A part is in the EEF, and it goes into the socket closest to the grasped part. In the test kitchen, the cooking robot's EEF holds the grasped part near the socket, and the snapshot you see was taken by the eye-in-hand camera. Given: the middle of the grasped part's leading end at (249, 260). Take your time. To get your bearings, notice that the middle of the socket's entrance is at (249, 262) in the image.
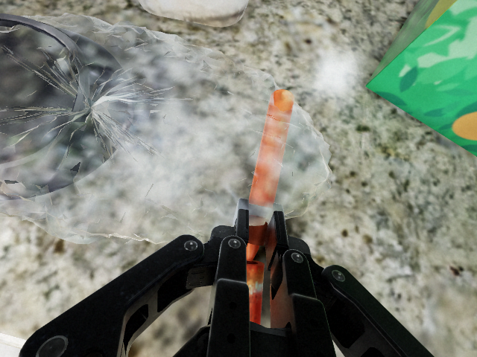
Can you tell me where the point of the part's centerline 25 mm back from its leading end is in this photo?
(257, 221)

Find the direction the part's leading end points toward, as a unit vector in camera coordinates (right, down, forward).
[-0.21, 0.97, -0.11]

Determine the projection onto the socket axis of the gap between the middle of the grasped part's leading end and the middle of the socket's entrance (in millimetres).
1.6

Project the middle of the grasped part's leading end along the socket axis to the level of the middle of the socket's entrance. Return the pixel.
(249, 262)
